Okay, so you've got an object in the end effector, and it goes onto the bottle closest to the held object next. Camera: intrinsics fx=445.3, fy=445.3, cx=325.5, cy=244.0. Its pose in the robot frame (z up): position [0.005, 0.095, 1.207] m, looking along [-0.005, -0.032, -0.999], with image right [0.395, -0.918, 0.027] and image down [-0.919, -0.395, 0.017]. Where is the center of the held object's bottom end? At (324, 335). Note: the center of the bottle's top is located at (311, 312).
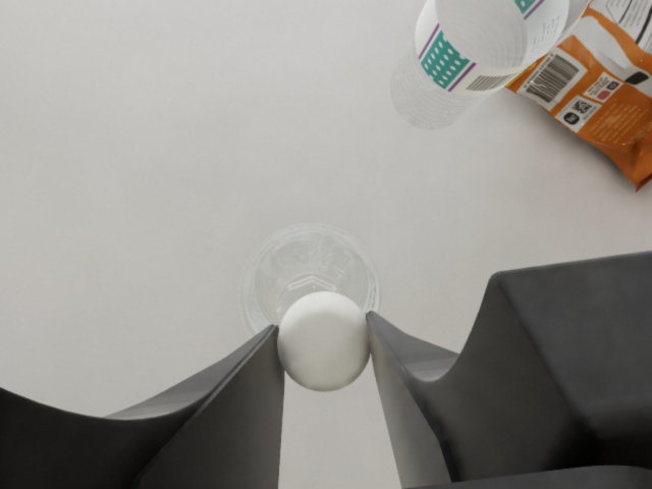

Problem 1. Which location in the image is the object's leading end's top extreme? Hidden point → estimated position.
(324, 291)
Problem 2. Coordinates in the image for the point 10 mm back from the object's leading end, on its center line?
(324, 346)
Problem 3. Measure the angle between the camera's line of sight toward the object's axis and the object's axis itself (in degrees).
18
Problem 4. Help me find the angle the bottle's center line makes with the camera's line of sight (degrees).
10
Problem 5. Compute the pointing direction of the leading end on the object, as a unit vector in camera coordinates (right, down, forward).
[0.02, -0.10, 0.99]
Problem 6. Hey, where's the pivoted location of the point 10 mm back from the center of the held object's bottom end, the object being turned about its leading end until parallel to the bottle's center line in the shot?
(325, 343)
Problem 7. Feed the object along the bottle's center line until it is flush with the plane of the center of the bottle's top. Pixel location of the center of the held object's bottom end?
(324, 330)
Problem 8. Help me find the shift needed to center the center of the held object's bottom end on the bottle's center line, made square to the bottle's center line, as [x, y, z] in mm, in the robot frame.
[3.7, 6.2, 0.0]
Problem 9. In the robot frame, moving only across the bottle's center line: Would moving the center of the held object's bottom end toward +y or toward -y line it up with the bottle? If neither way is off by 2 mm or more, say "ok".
+y
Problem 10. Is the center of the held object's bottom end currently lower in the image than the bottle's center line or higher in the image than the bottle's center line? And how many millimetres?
6 mm lower
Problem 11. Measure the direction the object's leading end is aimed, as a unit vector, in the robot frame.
[0.10, -0.01, -1.00]
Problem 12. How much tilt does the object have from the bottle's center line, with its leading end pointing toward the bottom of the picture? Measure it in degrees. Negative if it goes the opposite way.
-5
